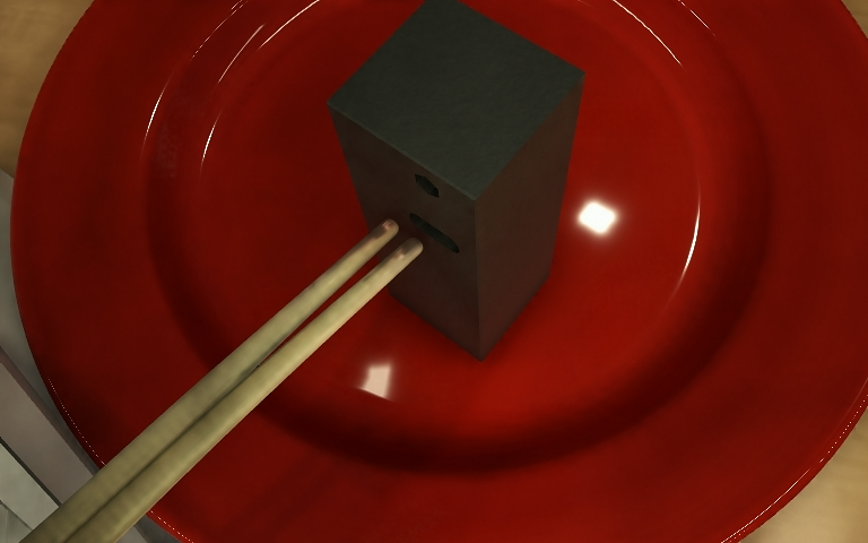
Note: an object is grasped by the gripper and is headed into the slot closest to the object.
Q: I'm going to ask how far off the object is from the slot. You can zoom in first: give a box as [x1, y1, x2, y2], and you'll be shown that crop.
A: [260, 110, 520, 370]
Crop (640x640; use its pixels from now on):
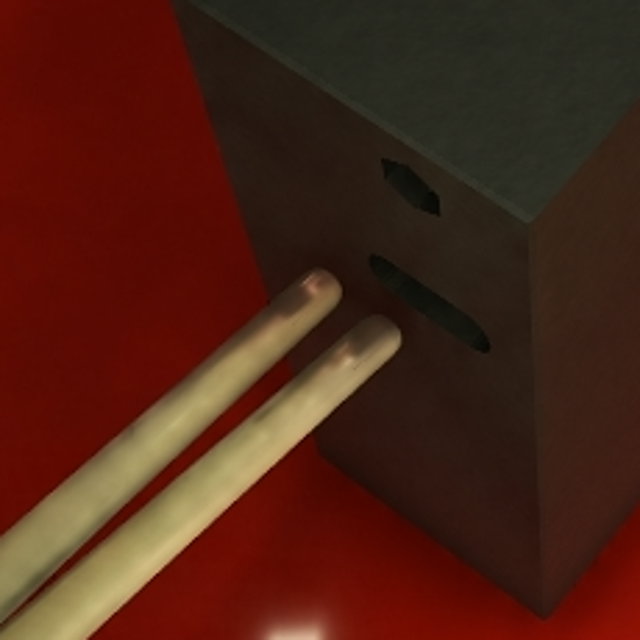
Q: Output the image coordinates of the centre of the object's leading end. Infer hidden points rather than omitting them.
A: [361, 302]
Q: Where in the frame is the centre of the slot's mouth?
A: [428, 303]
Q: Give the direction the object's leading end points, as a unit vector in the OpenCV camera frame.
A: [0.67, -0.64, 0.39]
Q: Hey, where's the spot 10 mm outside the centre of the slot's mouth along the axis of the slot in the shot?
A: [353, 391]
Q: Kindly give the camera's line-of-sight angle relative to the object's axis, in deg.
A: 67
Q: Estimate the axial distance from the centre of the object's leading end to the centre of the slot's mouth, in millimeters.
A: 3
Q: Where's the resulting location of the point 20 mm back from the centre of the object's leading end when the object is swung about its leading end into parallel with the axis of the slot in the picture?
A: [205, 478]
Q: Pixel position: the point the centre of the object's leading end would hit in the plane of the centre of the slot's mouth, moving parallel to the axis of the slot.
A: [383, 277]
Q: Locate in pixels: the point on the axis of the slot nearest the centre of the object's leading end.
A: [406, 329]
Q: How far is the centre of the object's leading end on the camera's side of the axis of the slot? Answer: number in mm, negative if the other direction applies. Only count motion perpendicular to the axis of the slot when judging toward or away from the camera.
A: -3
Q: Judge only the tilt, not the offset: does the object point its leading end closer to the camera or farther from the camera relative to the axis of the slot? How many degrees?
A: 7° farther
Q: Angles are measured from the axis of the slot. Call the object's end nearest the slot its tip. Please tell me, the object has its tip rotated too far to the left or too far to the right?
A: Too far to the right.
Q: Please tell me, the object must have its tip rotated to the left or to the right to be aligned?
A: To the left.
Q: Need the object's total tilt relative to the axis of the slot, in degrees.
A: 9
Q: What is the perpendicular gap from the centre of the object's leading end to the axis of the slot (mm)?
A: 5
